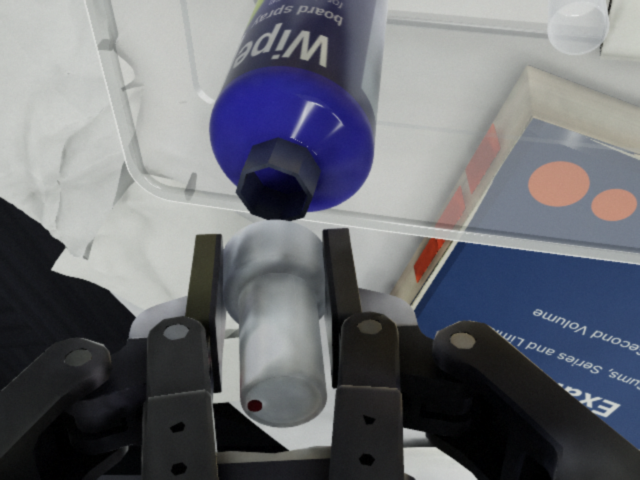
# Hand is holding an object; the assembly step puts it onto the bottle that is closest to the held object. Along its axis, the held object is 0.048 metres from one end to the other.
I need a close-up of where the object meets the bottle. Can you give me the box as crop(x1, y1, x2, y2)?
crop(60, 60, 430, 430)
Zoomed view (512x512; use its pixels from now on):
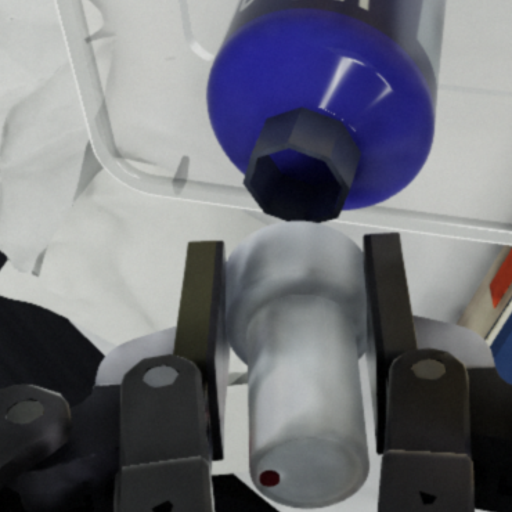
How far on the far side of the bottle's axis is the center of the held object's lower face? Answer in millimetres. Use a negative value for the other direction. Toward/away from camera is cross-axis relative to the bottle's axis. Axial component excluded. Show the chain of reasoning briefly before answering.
Leading end at (297, 277), bottle at (295, 186)
Gap along the axis ≈ 22.4 mm
Pushed straight on, it lands at (323, 200)
Its miss has a component of 4.3 px further from the camera
Scale that way ≈ 3.5 px/mm
Offset = 4.3 / 3.5 = 1.2 mm
Final answer: 1.2
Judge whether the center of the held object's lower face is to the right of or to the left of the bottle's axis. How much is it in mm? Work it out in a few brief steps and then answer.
Leading end at (297, 277), bottle at (295, 186)
Gap along the axis ≈ 22.4 mm
Pushed straight on, it lands at (323, 200)
Its miss has a component of 31.1 px to the right
Scale that way ≈ 4.86 px/mm
Offset = 31.1 / 4.86 = 6.4 mm
Final answer: 6.4 mm right
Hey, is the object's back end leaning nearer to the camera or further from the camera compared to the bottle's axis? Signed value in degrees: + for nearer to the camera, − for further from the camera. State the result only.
10
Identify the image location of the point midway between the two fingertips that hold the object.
(297, 282)
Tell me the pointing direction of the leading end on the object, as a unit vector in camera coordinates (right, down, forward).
[-0.05, -0.62, 0.78]
